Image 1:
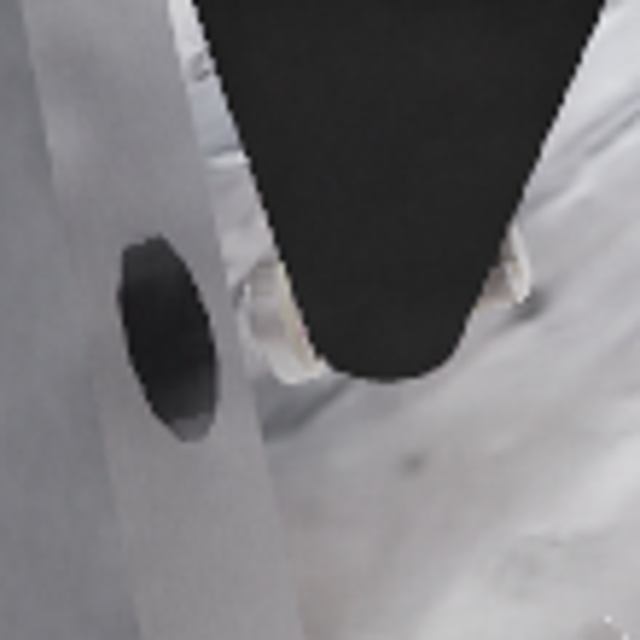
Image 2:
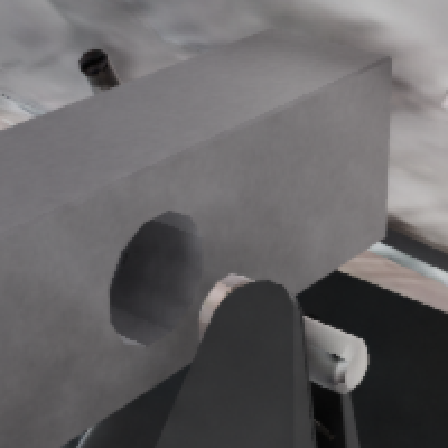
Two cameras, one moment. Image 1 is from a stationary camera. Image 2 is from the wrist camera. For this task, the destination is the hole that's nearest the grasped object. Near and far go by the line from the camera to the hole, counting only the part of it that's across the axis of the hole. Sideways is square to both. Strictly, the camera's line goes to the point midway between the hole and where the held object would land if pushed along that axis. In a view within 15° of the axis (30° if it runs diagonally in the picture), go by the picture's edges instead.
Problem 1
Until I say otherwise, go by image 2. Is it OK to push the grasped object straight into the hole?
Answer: Yes. It's lined up and straight, so slide it straight in.
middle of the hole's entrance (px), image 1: (171, 335)
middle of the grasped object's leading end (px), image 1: (257, 325)
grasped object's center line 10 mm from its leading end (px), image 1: (420, 282)
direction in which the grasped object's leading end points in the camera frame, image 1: [-0.93, 0.27, 0.26]
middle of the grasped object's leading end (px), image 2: (213, 308)
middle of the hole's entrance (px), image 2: (158, 278)
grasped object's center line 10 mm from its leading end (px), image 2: (301, 345)
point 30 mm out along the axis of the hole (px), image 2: (433, 391)
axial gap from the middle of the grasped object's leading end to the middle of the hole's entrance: 5.9 mm
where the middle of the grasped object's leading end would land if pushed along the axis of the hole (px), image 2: (165, 288)
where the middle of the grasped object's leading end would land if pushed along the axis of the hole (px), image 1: (164, 350)
